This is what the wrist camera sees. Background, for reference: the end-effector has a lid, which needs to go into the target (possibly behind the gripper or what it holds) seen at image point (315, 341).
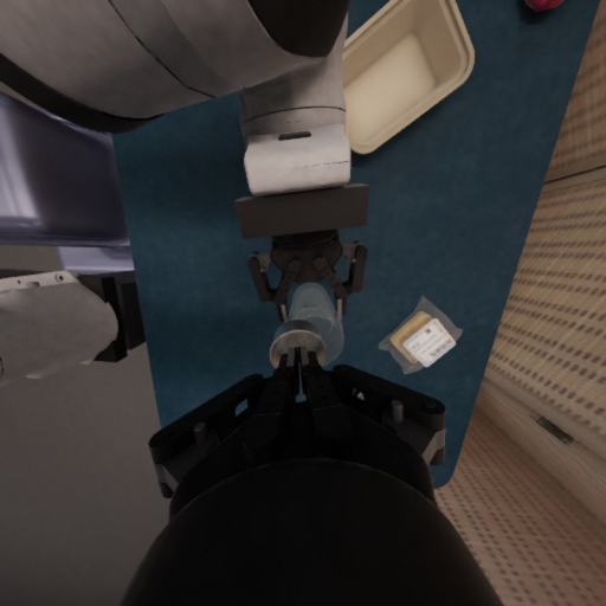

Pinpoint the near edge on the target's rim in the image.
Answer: [315, 317]

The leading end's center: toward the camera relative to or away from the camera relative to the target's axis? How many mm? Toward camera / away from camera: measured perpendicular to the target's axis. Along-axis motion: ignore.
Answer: Toward, 7.1 mm

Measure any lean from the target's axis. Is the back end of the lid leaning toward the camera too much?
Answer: No

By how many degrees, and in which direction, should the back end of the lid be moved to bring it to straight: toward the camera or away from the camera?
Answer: 8°, toward the camera

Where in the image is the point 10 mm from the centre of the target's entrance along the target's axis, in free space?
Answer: [315, 346]

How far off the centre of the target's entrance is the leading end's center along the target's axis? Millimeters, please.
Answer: Hard to tell from this far: probably 10 to 32 mm. A closer look would settle it.

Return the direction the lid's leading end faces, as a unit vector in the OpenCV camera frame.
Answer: [-0.06, -0.39, 0.92]

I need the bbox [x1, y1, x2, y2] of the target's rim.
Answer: [289, 317, 340, 364]

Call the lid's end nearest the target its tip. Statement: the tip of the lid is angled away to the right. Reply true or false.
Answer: false

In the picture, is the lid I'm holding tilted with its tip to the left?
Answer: Yes

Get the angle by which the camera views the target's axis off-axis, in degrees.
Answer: 26 degrees

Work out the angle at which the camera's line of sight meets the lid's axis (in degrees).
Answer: 34 degrees

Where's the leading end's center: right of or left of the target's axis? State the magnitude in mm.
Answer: Left, 17.6 mm

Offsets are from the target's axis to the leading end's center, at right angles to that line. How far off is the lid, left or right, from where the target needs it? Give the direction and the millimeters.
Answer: 17.6 mm left

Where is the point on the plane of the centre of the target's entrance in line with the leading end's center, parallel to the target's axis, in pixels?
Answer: [298, 335]

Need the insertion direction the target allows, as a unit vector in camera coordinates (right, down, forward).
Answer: [0.01, -0.25, 0.97]

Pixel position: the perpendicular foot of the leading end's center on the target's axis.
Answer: [315, 347]

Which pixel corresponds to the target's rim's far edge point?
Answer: [315, 364]
